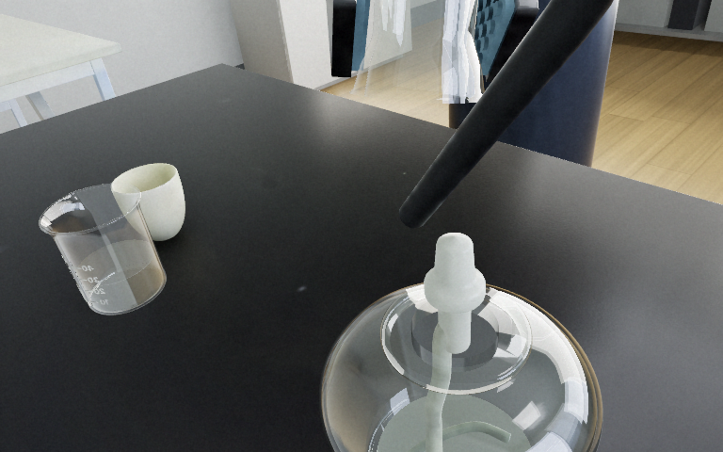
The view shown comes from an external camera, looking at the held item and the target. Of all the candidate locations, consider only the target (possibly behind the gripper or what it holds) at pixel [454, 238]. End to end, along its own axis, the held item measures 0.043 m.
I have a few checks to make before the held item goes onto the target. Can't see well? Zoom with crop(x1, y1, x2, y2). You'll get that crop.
crop(250, 0, 650, 400)
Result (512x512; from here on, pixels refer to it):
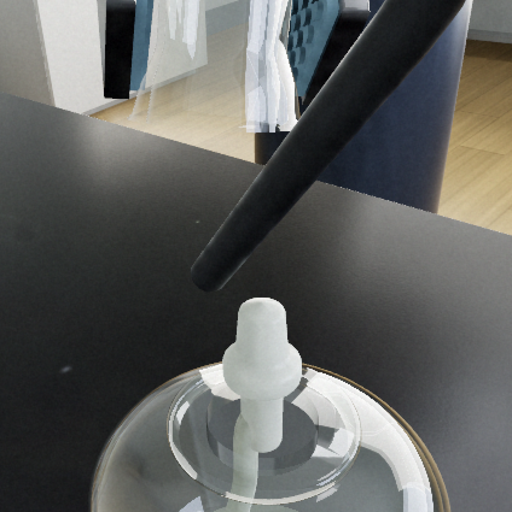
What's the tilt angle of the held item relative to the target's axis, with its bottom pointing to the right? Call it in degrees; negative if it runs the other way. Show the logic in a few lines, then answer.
Bottom at (214, 125)
20 mm back along its center line: (223, 15)
If it were straight, that would be at (210, 18)
The difference has a component of 12.1 px to the right
At about 5.52 px/mm, that's 12.1 / 5.52 = 2.2 mm
Its rear end leans asin(2.2 / 20) = 6° that way, so its bottom points to the left
Answer: -6
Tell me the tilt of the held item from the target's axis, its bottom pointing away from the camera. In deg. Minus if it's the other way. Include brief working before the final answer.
If it were straight, the held item would be seen about 70° from end-on
It's seen about 86° from end-on
Its rear end leans 86 - 70 = 16° further from the camera, so its bottom points nearer to the camera
Answer: -16
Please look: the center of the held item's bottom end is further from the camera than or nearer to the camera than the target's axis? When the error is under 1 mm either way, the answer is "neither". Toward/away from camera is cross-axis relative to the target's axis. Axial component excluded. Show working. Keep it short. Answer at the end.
Bottom at (214, 125), target at (261, 304)
Gap along the axis ≈ 37.9 mm
Pushed straight on, it lands at (221, 286)
Its miss has a component of 18.9 px further from the camera
Scale that way ≈ 2.56 px/mm
Offset = 18.9 / 2.56 = 7.4 mm
Answer: further
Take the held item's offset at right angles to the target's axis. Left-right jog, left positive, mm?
-8.7 mm
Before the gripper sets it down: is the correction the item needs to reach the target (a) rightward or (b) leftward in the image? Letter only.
a
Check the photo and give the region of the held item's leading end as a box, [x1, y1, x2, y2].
[126, 118, 305, 134]
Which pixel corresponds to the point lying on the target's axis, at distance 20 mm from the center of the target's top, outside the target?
(261, 222)
